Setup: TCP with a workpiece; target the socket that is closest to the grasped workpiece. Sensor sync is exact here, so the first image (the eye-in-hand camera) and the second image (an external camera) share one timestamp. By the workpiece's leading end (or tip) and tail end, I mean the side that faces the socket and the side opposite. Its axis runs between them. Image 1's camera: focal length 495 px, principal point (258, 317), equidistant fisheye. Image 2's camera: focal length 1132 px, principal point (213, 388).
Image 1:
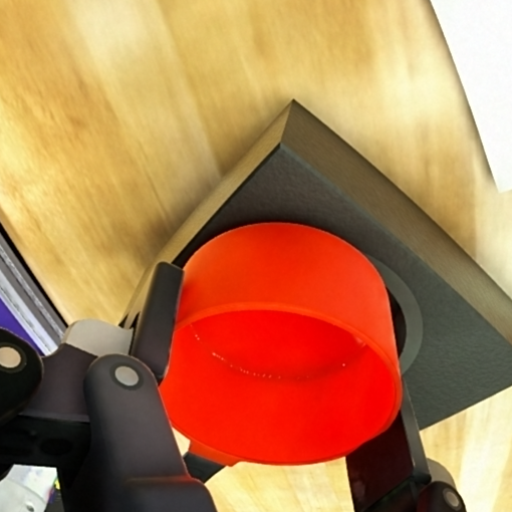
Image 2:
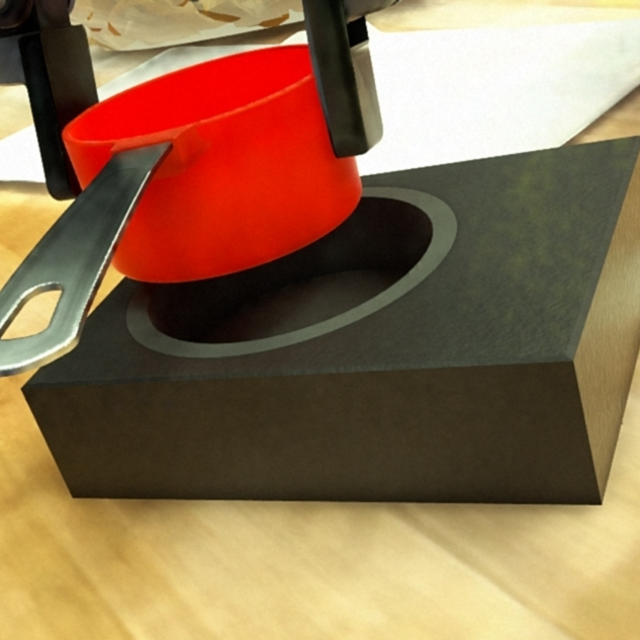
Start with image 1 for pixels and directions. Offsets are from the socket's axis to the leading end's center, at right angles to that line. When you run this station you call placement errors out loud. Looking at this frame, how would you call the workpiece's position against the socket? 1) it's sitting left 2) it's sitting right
1
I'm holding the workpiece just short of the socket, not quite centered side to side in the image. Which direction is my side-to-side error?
Leftward.
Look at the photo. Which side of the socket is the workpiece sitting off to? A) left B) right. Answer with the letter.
A
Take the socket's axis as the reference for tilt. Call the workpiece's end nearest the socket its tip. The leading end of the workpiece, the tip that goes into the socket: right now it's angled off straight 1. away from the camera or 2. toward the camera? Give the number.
1
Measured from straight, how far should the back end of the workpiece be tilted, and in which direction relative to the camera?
2°, away from the camera
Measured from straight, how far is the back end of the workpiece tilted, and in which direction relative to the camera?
2°, toward the camera
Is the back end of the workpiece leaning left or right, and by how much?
Right, 3°
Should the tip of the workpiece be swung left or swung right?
It should be swung right.
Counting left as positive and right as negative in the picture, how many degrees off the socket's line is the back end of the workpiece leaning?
-3°
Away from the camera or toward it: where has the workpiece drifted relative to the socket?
Toward it
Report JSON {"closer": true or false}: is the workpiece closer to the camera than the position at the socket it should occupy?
{"closer": true}
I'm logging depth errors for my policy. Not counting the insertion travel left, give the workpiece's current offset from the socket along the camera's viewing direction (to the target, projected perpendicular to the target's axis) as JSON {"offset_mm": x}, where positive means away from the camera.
{"offset_mm": -15.8}
